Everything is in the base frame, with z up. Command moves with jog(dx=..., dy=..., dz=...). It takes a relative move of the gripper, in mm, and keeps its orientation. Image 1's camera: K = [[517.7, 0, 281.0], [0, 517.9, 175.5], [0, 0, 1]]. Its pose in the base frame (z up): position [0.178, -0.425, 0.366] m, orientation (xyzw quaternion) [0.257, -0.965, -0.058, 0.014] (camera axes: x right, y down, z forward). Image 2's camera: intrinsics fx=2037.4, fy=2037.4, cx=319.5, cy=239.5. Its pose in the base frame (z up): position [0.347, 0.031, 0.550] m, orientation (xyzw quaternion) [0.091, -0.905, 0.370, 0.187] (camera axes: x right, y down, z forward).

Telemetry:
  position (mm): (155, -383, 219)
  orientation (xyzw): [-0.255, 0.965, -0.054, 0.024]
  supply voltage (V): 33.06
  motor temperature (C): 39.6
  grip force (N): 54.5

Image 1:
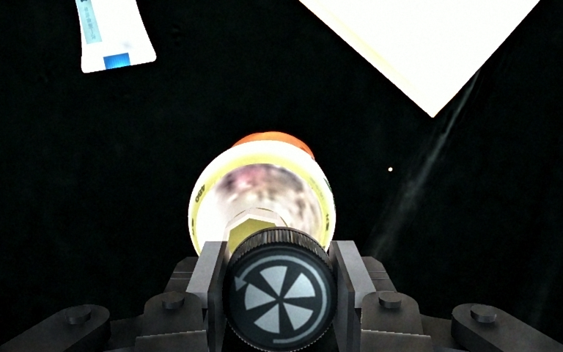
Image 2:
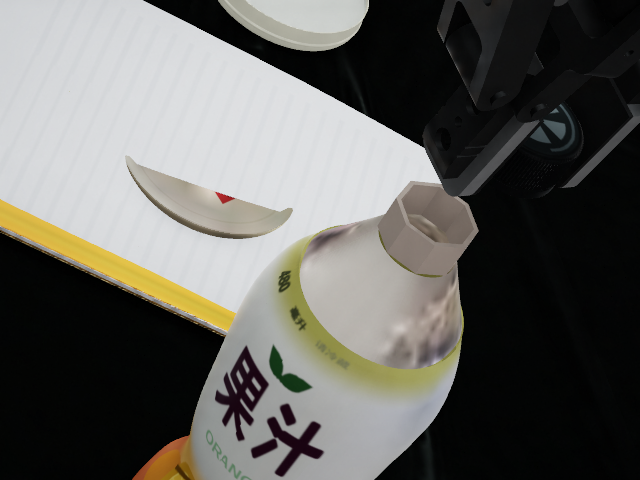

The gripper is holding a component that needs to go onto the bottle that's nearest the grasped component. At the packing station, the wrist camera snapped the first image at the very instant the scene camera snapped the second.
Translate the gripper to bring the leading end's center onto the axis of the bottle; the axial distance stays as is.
jog(dx=8, dy=3, dz=0)
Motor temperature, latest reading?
39.6 C
